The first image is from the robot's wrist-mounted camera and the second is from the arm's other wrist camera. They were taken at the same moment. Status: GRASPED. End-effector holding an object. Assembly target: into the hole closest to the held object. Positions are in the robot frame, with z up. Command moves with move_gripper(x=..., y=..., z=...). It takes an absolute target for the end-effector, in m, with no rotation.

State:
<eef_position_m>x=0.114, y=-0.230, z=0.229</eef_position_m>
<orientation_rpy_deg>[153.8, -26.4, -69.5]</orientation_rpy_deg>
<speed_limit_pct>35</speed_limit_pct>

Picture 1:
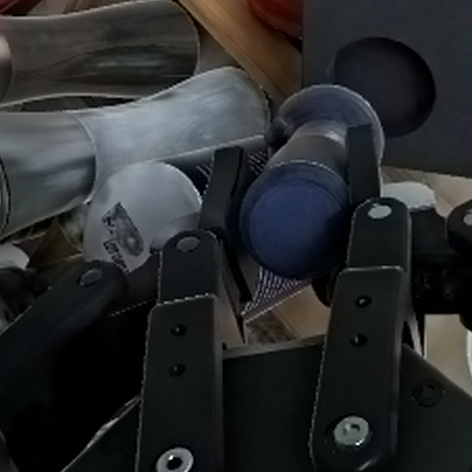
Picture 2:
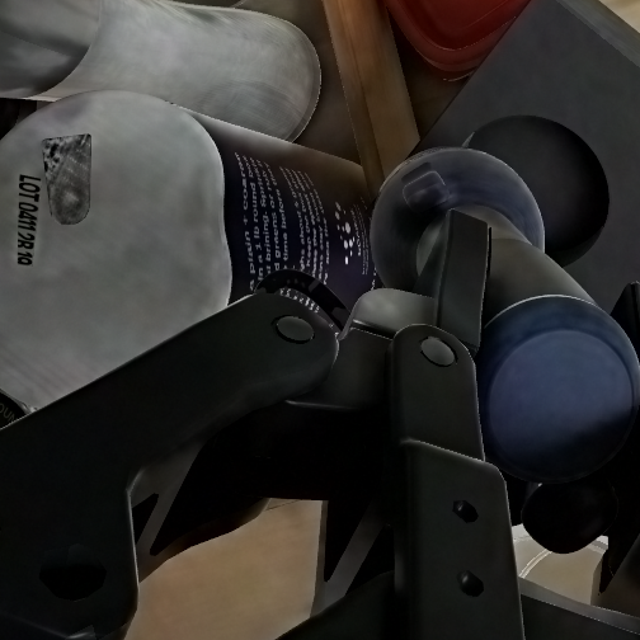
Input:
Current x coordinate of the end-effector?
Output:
0.114
